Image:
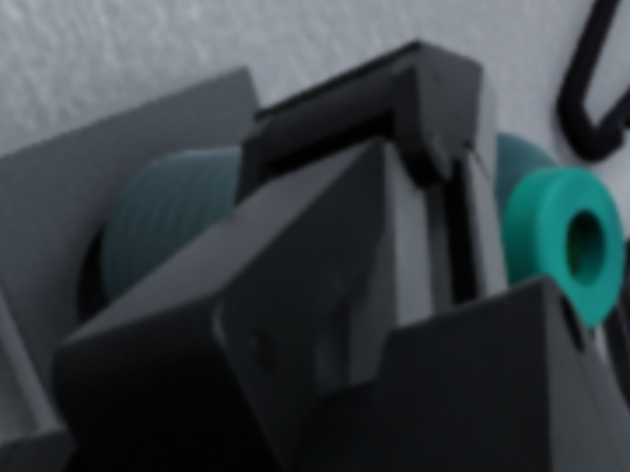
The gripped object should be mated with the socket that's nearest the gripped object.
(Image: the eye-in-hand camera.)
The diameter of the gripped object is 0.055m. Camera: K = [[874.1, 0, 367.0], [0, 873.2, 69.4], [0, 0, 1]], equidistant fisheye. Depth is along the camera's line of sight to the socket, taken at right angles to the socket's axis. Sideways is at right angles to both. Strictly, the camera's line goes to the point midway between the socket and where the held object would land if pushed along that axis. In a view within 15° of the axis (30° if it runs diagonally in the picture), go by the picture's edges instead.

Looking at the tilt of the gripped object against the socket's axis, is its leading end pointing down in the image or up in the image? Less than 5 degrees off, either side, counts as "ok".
down
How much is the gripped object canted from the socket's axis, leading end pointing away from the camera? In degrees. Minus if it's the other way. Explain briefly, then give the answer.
Leading end at [194, 262]
50 mm back along its center line: [327, 260]
If it were straight, that would be at [299, 286]
The difference has a component of 22.1 px away from the camera
At about 4.14 px/mm, that's 22.1 / 4.14 = 5.3 mm
Its rear end leans asin(5.3 / 50) = 6° that way, so its leading end points toward the camera
So: -6
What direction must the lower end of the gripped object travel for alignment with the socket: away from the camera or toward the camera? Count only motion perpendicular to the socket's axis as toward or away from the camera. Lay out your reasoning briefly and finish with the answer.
Leading end at [194, 262], socket at [183, 296]
Gap along the axis ≈ 10.1 mm
Pushed straight in, it lands at [178, 258]
Its miss has a component of 14.7 px toward the camera
Scale that way ≈ 3.48 px/mm
Offset = 14.7 / 3.48 = 4.2 mm
So: away
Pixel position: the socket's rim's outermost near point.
[81, 266]
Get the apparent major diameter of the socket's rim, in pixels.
219 px
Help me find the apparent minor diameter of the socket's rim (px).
200 px
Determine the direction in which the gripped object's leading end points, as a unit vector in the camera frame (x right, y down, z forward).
[-0.69, 0.18, 0.70]
